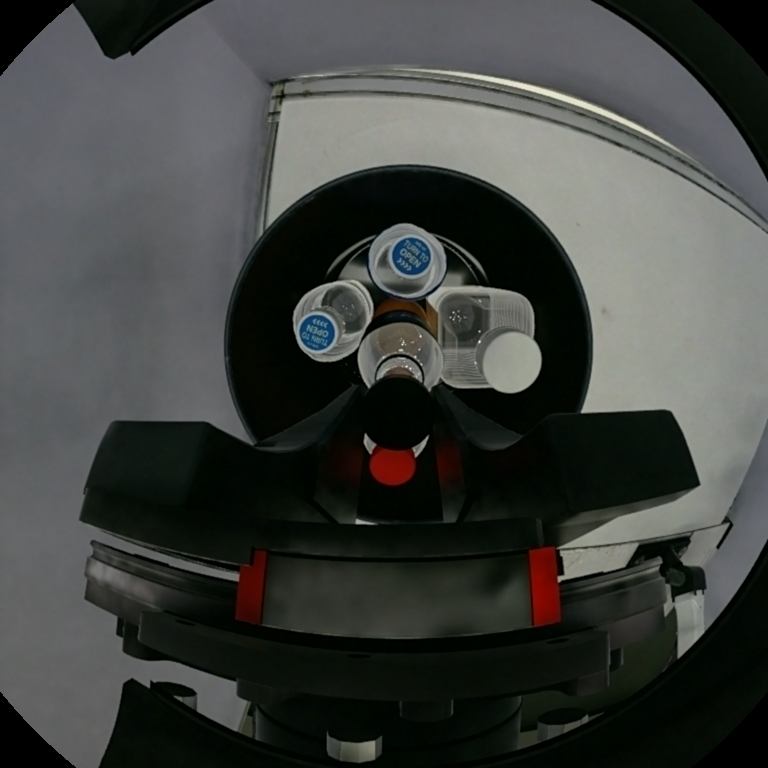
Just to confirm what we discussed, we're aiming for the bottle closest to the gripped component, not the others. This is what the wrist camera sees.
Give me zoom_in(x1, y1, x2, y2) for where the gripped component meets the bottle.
zoom_in(270, 280, 470, 480)
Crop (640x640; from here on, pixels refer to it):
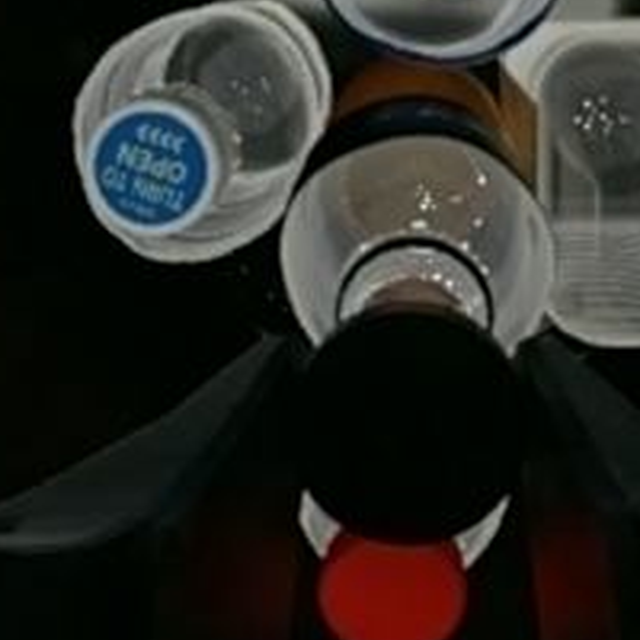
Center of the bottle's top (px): (412, 336)
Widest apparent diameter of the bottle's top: 137 px
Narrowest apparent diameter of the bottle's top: 129 px
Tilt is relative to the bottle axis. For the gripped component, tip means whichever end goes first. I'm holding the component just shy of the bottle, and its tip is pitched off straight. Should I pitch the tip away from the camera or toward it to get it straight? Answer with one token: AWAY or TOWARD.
TOWARD
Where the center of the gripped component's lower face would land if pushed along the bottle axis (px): (416, 296)
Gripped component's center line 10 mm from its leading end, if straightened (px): (407, 444)
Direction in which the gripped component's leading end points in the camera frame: [0.06, -0.15, 0.99]
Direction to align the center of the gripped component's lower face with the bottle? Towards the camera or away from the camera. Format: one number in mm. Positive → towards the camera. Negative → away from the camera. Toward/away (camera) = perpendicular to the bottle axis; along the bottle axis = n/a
-7.5
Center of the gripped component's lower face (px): (409, 413)
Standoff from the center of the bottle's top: 55.0 mm
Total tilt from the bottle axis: 10 deg
